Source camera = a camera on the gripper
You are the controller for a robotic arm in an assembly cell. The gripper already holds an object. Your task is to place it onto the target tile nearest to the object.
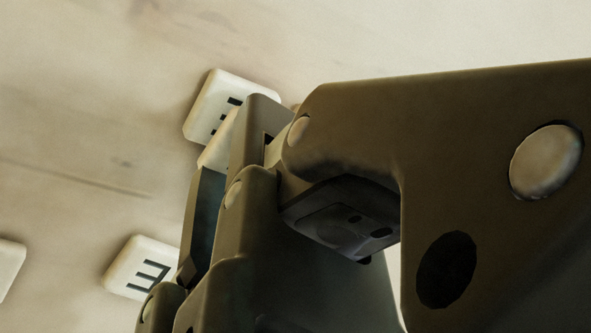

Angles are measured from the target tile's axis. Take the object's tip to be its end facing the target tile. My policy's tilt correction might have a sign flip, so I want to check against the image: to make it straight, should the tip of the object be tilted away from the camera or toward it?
The tip should be tilted away from the camera.
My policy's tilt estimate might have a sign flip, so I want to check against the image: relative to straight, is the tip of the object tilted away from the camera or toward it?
The tip is tilted toward the camera.
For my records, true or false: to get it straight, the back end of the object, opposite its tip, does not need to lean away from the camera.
True
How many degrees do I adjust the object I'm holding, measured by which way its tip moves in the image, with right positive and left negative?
-4°
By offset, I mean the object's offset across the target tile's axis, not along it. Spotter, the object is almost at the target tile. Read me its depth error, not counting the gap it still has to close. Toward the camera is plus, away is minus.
-4 mm
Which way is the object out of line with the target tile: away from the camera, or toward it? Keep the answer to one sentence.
It is out of line away from the camera.
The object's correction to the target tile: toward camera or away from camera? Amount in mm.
Toward camera, 4 mm.
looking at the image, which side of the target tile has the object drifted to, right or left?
right
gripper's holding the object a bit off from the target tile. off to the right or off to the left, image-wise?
to the right
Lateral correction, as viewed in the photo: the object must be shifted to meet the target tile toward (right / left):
Left
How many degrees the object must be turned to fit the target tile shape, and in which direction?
3° counterclockwise
